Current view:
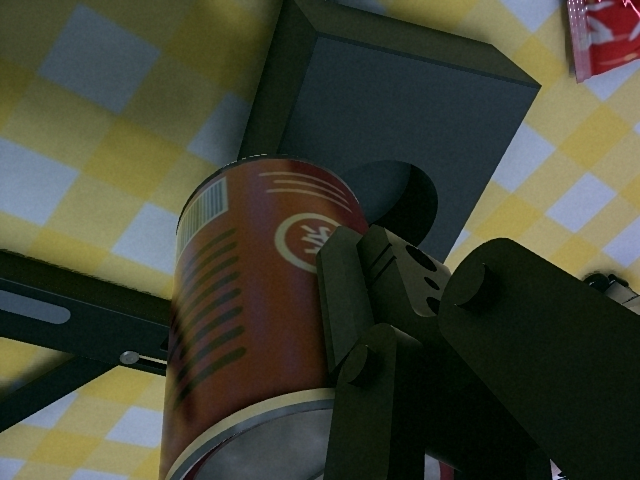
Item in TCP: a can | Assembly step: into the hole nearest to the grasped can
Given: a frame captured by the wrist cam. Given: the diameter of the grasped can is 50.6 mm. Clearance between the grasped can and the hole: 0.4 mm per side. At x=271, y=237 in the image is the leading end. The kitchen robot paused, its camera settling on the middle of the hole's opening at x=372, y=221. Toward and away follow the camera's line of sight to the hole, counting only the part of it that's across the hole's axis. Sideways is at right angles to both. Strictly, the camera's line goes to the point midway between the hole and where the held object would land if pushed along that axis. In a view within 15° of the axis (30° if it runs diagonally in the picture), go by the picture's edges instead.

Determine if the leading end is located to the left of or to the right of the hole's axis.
Left
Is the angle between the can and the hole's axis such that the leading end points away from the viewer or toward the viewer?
Away
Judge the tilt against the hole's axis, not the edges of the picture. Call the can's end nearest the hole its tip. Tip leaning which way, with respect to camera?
Away from the camera.
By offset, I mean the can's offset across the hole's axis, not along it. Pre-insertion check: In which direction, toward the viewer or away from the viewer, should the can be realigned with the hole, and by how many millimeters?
Away from the viewer, 45.9 mm
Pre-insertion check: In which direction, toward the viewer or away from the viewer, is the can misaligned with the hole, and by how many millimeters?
Toward the viewer, 45.9 mm
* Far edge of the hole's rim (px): x=390, y=265
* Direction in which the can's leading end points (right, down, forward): [-0.15, -0.52, 0.84]
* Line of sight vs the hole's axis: 43°
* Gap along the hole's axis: 37.8 mm
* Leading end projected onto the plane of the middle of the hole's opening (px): x=245, y=163
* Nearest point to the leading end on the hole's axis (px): x=412, y=291
